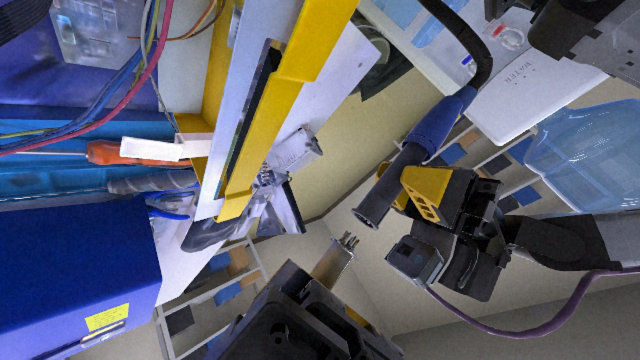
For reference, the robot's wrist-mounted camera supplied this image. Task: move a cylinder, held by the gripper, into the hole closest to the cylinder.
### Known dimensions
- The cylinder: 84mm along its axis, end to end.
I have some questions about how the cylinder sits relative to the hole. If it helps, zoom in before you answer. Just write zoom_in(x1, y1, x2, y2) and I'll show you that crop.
zoom_in(300, 190, 400, 290)
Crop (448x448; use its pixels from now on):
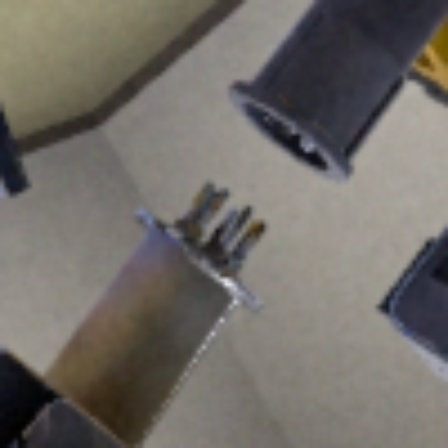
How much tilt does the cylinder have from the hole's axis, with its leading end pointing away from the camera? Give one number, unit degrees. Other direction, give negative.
3
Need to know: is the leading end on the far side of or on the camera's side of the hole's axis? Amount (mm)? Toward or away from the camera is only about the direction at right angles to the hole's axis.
Unclear from this view: somewhere between 17.0 mm to the camera's side and 3.0 mm to the far side. I'd look again from closer, or from another side.
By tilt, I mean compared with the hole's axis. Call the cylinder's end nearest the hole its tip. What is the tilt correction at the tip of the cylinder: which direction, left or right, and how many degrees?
Right, 2°
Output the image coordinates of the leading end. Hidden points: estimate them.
(237, 203)
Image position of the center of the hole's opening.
(284, 136)
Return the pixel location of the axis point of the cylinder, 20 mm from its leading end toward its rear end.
(175, 291)
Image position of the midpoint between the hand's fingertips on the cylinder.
(48, 443)
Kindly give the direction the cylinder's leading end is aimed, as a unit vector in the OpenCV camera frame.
[0.62, -0.74, 0.27]
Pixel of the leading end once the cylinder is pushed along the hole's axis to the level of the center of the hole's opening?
(294, 129)
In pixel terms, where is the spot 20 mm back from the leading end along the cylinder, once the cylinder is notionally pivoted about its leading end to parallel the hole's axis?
(172, 289)
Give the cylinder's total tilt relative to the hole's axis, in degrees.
4
